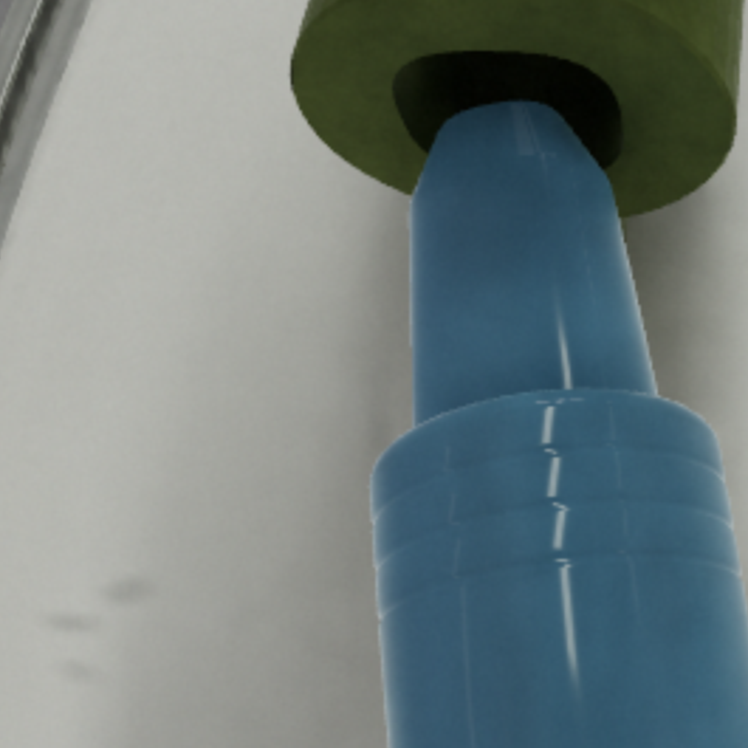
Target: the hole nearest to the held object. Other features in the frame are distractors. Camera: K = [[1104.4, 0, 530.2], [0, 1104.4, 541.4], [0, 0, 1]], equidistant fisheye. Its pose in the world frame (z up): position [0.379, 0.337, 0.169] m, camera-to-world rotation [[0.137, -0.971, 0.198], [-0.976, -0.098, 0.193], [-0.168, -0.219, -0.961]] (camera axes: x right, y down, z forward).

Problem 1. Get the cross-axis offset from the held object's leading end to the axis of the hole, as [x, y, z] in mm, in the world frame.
[0.0, -0.6, 2.5]

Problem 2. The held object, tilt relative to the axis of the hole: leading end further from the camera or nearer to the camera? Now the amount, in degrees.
6 degrees further

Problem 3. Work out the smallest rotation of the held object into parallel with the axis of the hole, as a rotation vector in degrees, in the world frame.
[0, -2, -15]

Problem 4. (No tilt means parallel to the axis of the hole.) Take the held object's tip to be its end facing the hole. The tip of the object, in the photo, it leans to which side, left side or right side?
left

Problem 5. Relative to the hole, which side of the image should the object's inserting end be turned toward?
Right

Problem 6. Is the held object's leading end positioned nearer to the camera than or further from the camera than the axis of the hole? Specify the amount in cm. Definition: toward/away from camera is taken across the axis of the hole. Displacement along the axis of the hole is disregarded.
0.25 cm further
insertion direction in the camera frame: [0.14, -0.97, 0.20]
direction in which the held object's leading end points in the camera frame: [-0.11, -0.96, 0.28]
